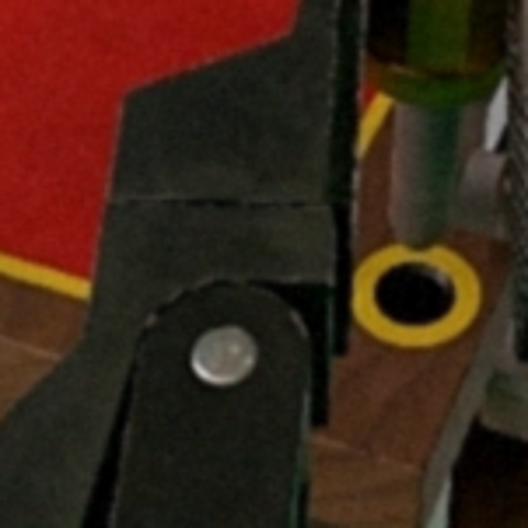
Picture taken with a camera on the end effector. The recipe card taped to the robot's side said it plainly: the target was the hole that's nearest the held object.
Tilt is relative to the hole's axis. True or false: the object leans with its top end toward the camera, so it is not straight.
False
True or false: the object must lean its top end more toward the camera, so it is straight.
True
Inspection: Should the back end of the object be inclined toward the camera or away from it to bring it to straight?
The back end should be inclined 2.2° toward the camera.
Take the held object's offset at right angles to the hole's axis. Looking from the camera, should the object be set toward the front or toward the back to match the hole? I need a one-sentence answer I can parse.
It should be set toward the front.
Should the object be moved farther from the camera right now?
No
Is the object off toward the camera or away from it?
away
